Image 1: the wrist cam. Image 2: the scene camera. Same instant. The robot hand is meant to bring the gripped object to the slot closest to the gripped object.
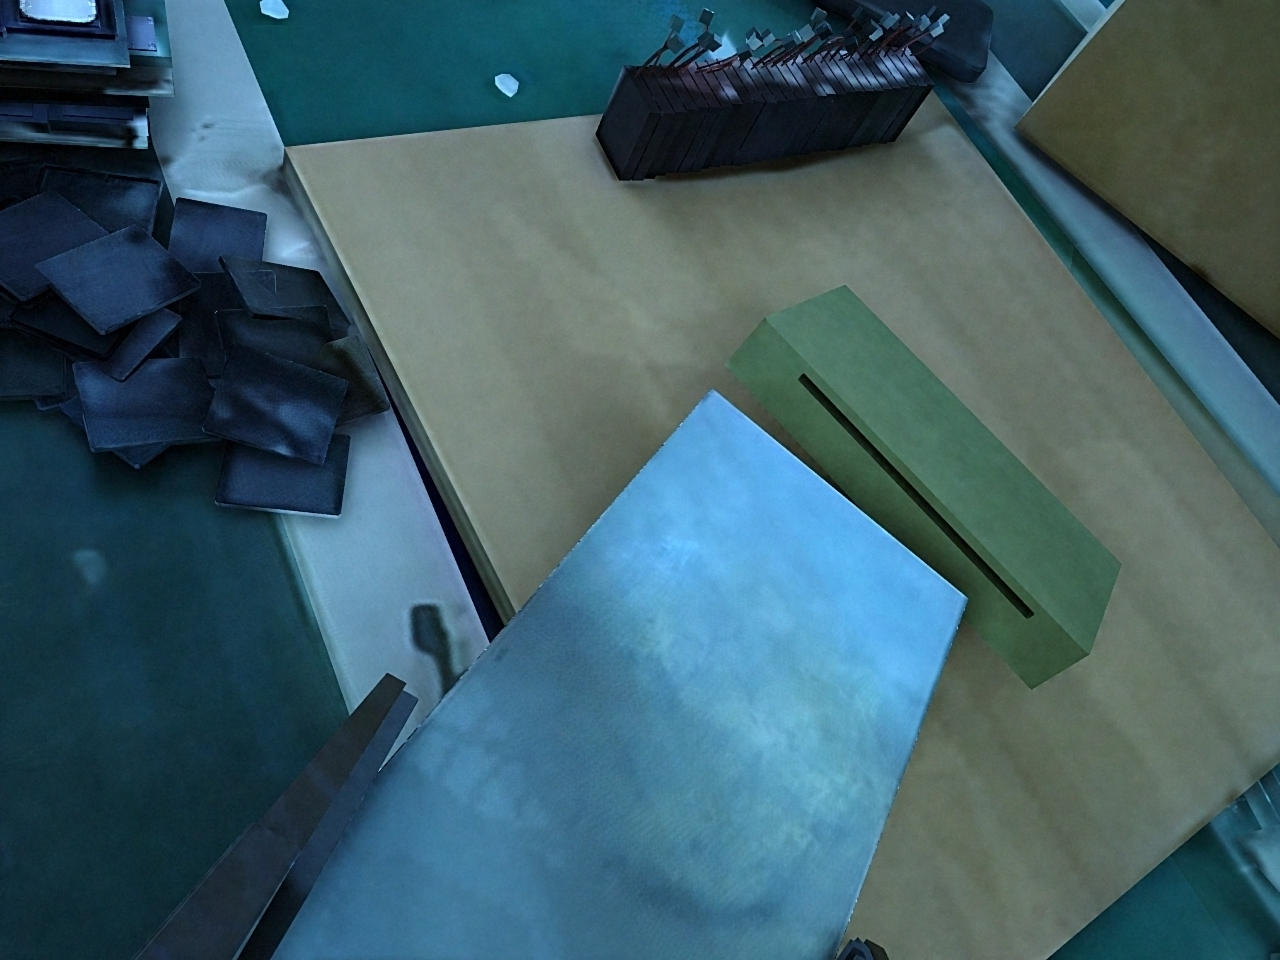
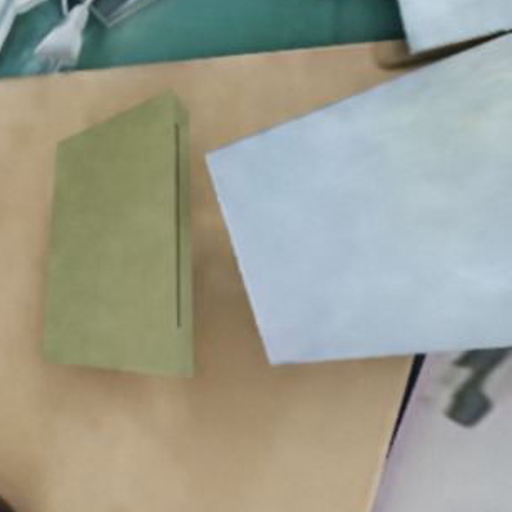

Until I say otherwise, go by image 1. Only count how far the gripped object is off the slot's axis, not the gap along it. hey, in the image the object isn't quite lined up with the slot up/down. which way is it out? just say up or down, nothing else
up
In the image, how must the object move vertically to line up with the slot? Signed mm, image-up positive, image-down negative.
-2 mm
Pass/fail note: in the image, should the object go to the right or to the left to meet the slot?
To the right
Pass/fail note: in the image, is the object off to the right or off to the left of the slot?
Off to the left
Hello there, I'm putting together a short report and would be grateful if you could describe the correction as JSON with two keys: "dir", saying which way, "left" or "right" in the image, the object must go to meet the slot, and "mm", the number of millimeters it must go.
{"dir": "right", "mm": 13}
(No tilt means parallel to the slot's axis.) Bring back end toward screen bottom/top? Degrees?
Toward screen top, 15°
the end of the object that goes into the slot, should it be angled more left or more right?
right
